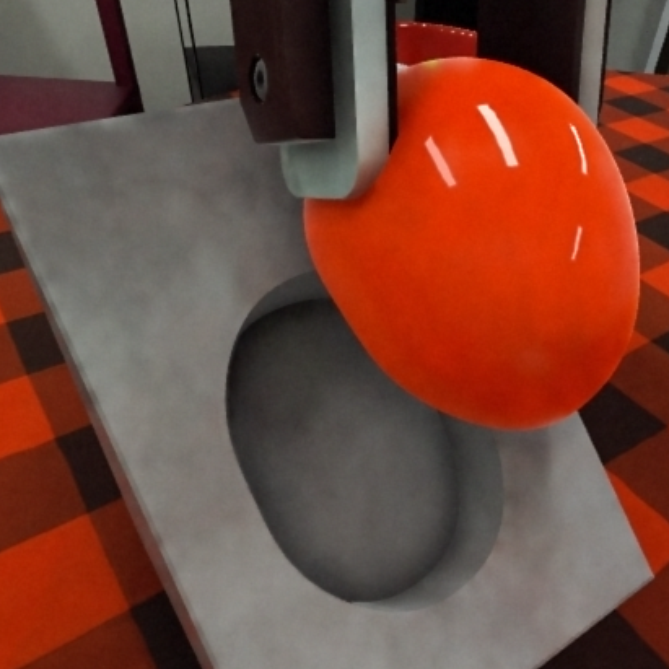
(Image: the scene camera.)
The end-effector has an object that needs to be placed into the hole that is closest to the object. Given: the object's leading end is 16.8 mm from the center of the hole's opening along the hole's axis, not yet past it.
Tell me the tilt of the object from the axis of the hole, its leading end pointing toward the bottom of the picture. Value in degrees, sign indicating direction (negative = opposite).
+12
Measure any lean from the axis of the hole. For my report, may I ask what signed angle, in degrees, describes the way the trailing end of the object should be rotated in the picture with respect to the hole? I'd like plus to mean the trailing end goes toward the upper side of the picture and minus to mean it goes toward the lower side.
-12°
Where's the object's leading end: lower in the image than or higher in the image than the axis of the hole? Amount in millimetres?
higher, 26 mm
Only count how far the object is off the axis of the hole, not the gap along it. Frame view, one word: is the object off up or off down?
up
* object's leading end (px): (455, 267)
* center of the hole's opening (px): (374, 435)
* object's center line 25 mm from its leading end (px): (521, 151)
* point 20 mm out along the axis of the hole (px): (422, 414)
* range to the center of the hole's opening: 10.7 cm
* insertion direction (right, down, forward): [-0.40, 0.19, 0.90]
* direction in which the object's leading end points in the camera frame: [-0.27, 0.40, 0.88]
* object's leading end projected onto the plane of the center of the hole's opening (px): (413, 302)
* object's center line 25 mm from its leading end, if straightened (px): (547, 190)
